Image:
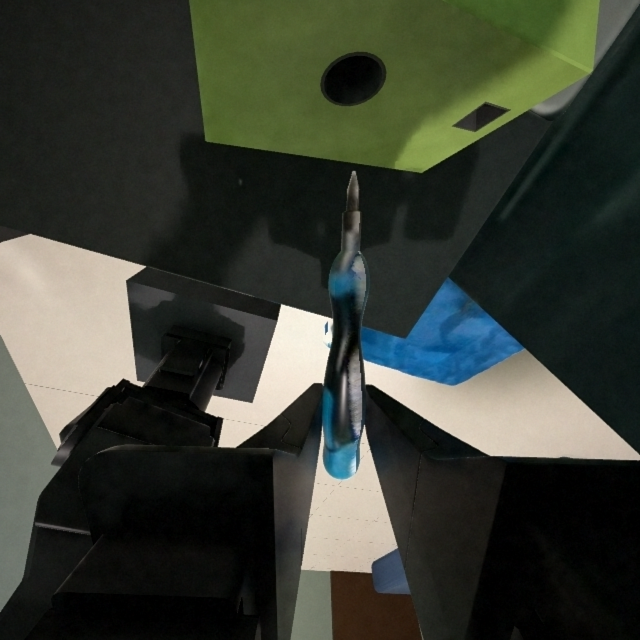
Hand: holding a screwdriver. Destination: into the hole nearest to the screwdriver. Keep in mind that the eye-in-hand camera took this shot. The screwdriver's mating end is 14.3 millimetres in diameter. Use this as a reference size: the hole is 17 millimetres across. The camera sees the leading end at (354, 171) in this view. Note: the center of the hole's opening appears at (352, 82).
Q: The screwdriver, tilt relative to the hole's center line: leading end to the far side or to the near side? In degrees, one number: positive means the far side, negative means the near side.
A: -10
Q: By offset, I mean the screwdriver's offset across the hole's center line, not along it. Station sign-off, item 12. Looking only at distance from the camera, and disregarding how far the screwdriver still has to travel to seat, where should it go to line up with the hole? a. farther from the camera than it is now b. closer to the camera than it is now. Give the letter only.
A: a
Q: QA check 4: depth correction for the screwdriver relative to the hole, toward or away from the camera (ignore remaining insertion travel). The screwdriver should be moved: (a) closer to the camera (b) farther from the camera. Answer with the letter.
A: b
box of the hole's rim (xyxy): [323, 55, 382, 103]
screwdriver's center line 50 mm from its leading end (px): (346, 325)
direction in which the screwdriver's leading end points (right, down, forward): [0.01, -0.94, -0.33]
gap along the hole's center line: 25.2 mm
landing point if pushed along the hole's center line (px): (351, 77)
